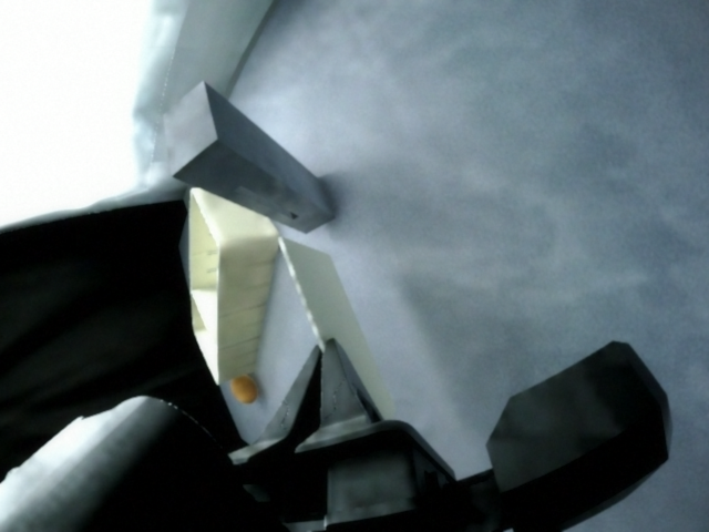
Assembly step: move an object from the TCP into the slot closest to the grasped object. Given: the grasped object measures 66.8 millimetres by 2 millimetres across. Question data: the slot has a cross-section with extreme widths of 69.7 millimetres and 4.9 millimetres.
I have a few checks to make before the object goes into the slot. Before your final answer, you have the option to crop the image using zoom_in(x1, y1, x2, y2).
zoom_in(170, 100, 500, 430)
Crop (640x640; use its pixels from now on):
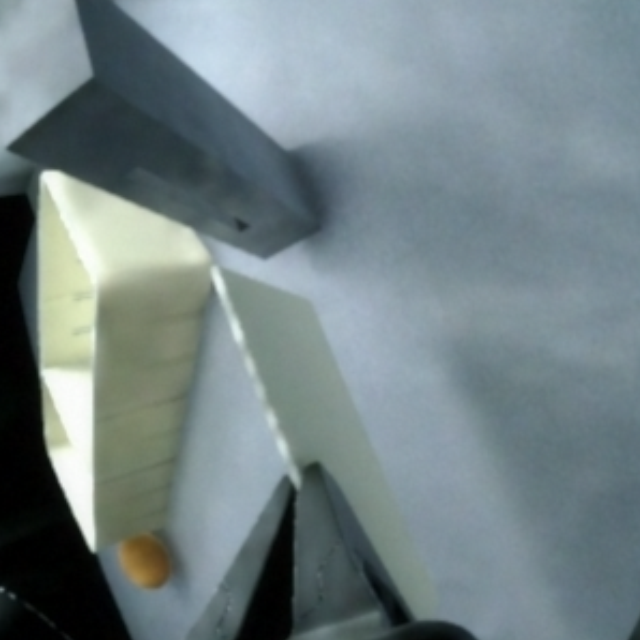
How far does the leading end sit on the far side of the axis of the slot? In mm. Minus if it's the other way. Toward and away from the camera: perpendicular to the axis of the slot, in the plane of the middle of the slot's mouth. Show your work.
Leading end at (268, 286), slot at (196, 204)
Gap along the axis ≈ 33.7 mm
Pushed straight in, it lands at (230, 191)
Its miss has a component of 0.3 px away from the camera
Scale that way ≈ 1.45 px/mm
Offset = 0.3 / 1.45 = 0.2 mm
=> 0.2
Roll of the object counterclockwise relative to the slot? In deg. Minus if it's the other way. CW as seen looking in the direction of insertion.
0
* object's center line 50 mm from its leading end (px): (332, 444)
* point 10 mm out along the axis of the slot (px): (206, 231)
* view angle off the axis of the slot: 63 degrees
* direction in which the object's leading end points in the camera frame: [-0.39, -0.90, 0.20]
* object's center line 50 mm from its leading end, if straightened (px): (334, 443)
